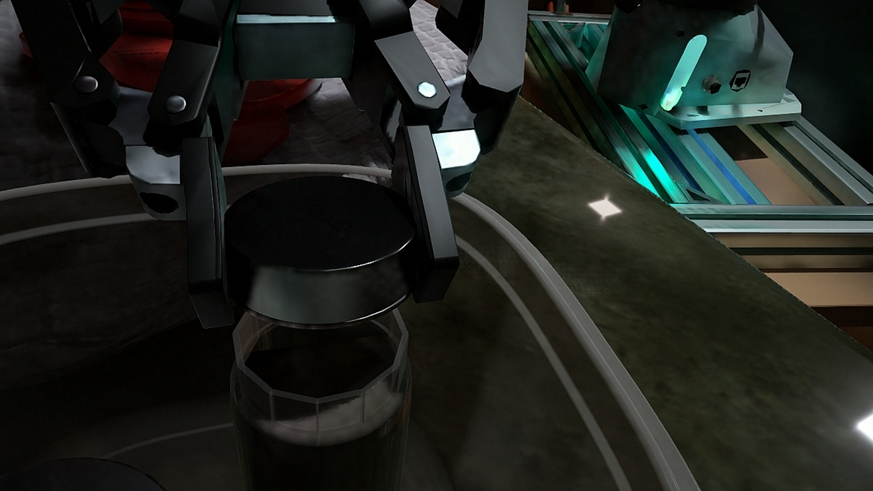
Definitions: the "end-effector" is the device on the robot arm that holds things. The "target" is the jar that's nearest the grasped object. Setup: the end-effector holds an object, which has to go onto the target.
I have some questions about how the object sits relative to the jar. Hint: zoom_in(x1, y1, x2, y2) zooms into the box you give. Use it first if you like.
zoom_in(140, 101, 530, 491)
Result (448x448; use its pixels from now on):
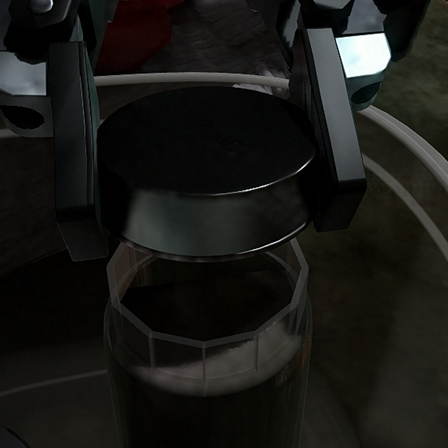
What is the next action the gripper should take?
Tilt the object's top 6.5 deg to the near side, pivoting on its lower end. Shift the object 0.7 mm left and 16.3 mm to the near side. Then slide it straight on.
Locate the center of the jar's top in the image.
[209, 267]
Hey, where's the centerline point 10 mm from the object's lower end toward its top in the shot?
[210, 151]
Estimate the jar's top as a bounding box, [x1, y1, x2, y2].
[107, 202, 307, 346]
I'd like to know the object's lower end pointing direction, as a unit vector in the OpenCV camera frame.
[-0.06, 0.85, 0.52]
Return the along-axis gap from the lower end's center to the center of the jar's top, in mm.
4.4 mm
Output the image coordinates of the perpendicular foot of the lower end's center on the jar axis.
[209, 250]
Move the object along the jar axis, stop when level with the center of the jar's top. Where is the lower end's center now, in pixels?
[212, 210]
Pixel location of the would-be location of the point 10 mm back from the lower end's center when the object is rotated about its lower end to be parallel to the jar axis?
[211, 154]
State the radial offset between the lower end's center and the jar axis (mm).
16.3 mm
